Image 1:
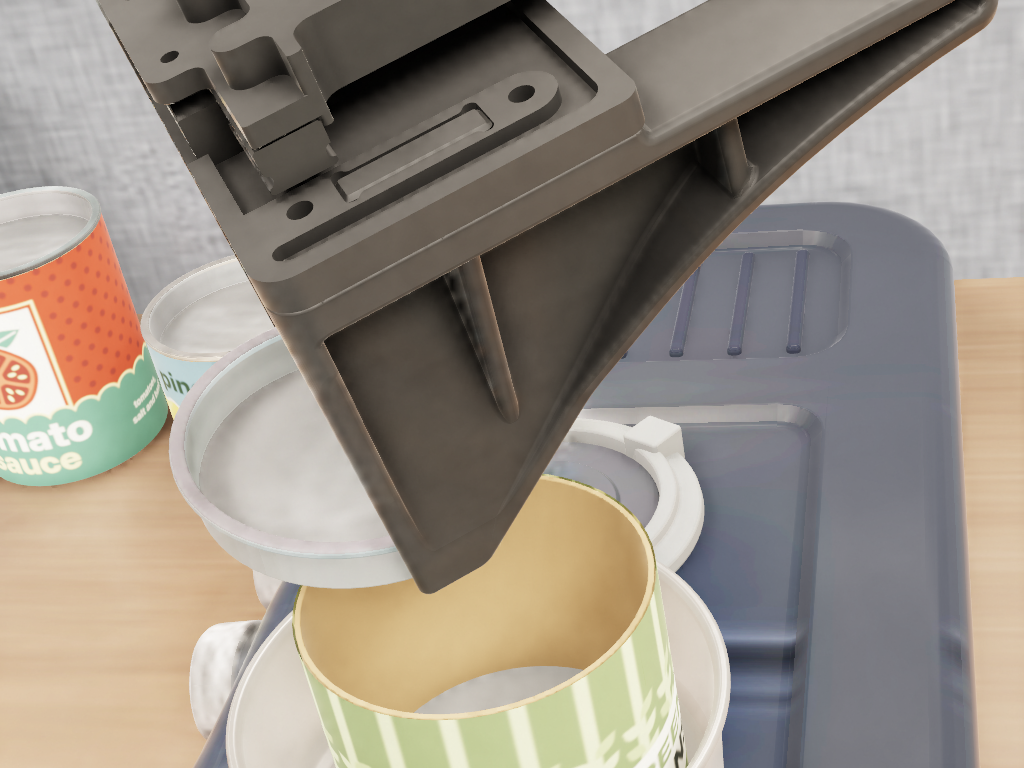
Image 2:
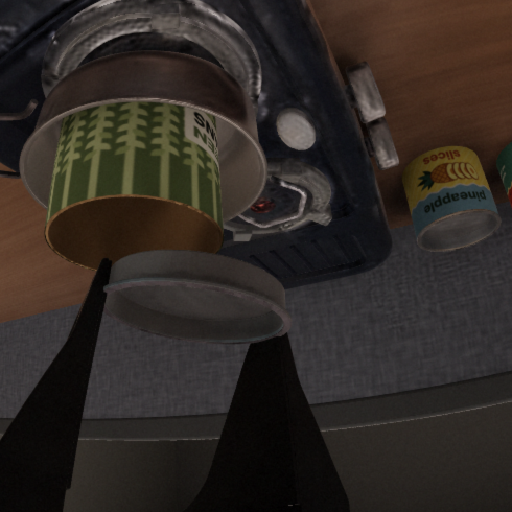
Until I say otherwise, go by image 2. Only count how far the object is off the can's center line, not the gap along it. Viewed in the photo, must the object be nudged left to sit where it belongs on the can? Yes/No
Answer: Yes
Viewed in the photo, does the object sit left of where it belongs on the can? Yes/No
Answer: No
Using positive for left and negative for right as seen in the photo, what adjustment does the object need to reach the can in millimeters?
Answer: +21.7 mm
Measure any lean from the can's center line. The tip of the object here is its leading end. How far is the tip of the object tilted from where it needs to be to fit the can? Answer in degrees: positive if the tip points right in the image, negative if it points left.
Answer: +9°
